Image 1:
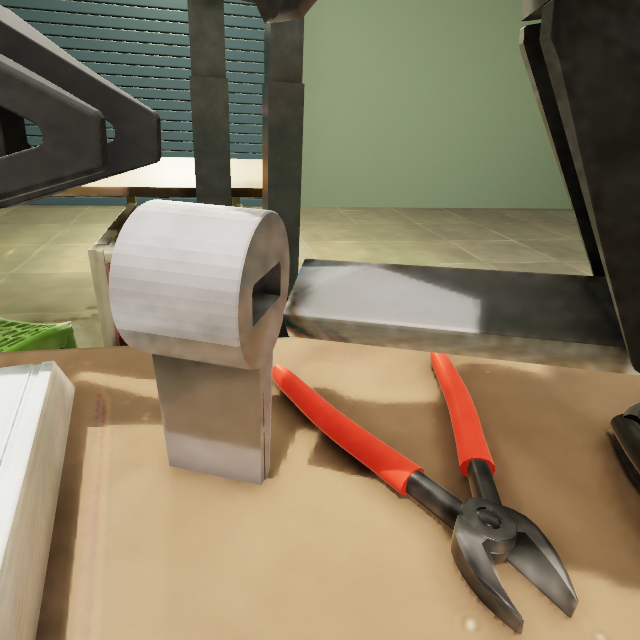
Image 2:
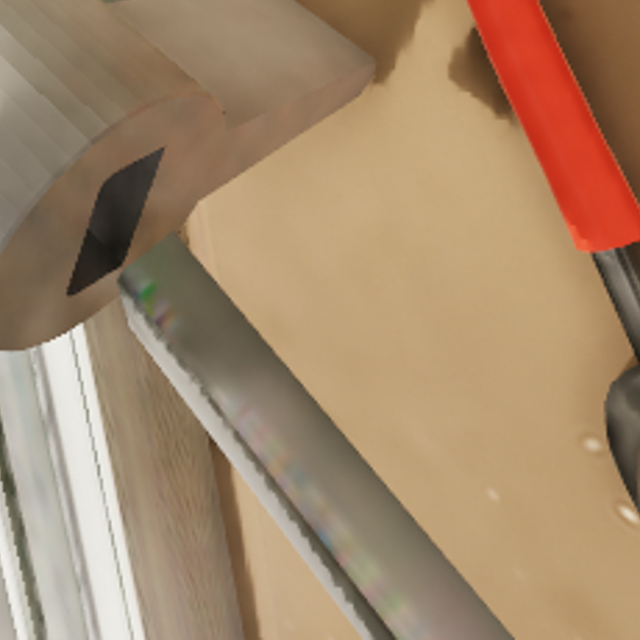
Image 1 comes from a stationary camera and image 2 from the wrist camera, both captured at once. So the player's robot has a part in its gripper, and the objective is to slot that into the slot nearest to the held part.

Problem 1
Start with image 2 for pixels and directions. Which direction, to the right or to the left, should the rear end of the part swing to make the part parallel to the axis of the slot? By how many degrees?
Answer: right, 5 degrees

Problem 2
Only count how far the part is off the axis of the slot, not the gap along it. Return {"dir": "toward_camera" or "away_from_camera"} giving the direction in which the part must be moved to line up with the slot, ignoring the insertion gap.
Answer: {"dir": "toward_camera"}

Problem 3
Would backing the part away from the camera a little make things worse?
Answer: Yes

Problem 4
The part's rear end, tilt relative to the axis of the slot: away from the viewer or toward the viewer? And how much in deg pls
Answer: 0 degrees

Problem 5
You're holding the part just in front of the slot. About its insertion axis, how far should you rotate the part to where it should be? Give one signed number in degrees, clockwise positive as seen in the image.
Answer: +27°

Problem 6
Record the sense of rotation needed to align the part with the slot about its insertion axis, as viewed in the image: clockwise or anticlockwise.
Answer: clockwise

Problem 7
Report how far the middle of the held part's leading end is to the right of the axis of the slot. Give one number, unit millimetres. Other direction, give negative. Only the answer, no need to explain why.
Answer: -2

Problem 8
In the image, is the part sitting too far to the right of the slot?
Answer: No
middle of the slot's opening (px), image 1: (267, 291)
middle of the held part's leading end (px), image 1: (297, 295)
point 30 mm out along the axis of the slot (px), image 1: (362, 303)
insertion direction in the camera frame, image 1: [-0.97, -0.13, 0.18]
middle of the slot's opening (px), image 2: (113, 225)
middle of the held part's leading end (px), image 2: (150, 282)
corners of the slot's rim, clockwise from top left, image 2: (103, 177), (165, 145), (122, 265), (63, 302)
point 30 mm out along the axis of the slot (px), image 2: (257, 371)
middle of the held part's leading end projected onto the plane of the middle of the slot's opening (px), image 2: (106, 236)
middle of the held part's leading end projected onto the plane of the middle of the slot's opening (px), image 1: (265, 290)

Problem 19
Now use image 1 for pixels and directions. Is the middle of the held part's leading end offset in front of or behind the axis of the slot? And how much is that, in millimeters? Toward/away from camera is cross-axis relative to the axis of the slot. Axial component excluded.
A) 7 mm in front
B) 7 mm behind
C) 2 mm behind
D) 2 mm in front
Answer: D

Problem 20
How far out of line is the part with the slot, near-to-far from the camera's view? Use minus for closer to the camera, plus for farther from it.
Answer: -2 mm
